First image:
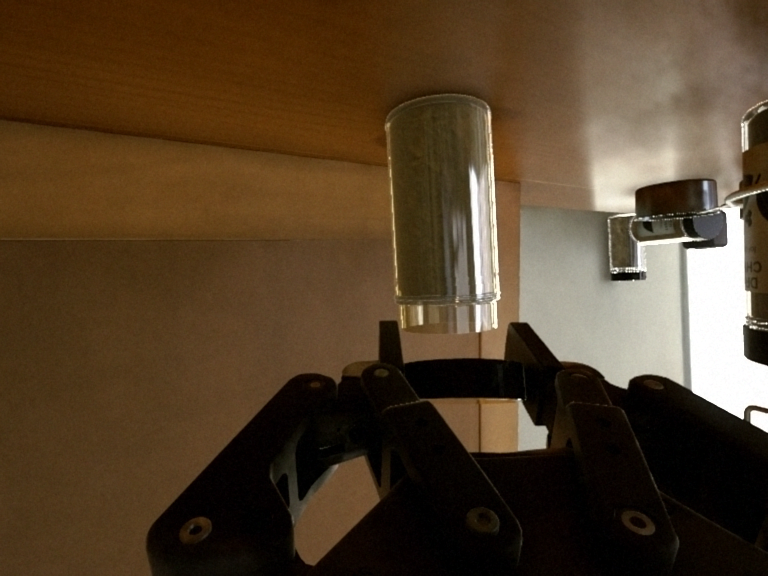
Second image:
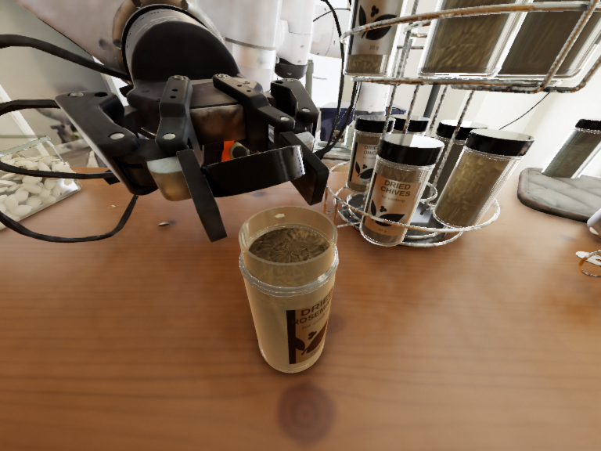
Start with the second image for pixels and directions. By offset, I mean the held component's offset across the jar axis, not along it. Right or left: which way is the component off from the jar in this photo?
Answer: It's off to the left.

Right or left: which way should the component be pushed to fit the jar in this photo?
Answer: It should be pushed to the right.

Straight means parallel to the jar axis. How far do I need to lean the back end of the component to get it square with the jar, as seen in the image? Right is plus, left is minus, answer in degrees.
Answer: 11°

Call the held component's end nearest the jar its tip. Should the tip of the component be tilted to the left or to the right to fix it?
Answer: The tip should be tilted to the left.

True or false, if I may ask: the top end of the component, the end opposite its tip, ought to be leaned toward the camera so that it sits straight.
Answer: True

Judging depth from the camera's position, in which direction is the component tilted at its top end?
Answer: Away from the camera's position

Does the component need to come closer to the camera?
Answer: Yes.

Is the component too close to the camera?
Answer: No.

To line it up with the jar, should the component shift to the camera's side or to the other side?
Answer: the camera's side
